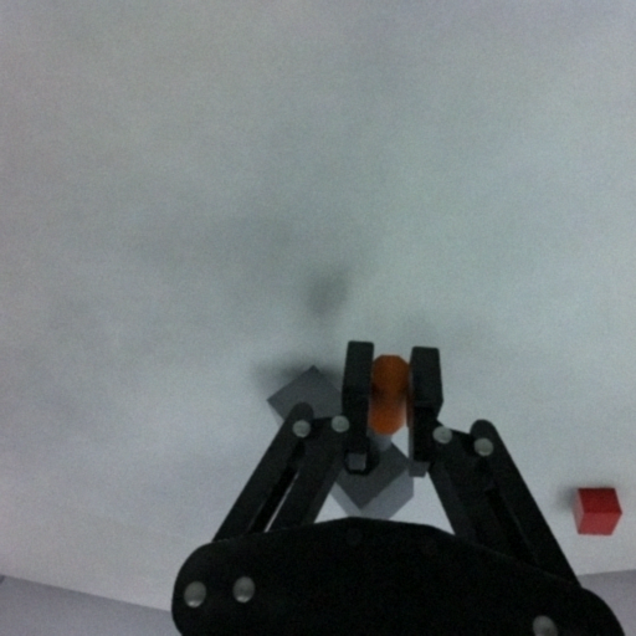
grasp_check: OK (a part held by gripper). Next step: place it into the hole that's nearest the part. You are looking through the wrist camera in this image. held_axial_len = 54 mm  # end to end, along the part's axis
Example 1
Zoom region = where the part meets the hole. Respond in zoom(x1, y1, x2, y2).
zoom(330, 360, 470, 500)
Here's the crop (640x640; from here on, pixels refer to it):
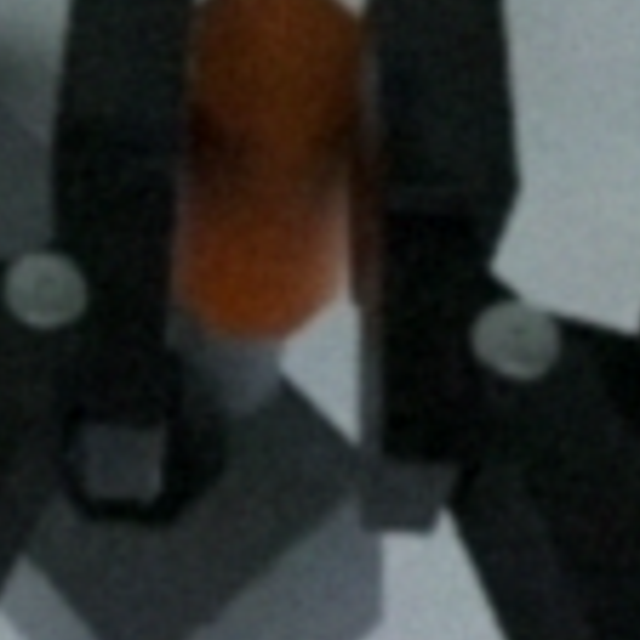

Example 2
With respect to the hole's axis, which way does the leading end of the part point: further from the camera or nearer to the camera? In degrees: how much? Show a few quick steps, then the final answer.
If it were straight, the part would be seen about 25° from end-on
It's seen about 25° from end-on
Its back end leans 25 - 25 = 0°
Final answer: 0°

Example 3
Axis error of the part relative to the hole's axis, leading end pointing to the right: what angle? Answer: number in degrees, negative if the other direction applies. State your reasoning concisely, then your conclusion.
Leading end at (238, 405)
50 mm back along its center line: (270, 86)
If it were straight, that would be at (202, 82)
The difference has a component of 65.6 px to the right
At about 15.02 px/mm, that's 65.6 / 15.02 = 4.4 mm
Its back end leans asin(4.4 / 50) = 5° that way, so its leading end points to the left
Final answer: -5
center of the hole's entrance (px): (131, 431)
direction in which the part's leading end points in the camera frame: [0.06, 0.65, 0.76]
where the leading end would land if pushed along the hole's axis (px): (239, 416)
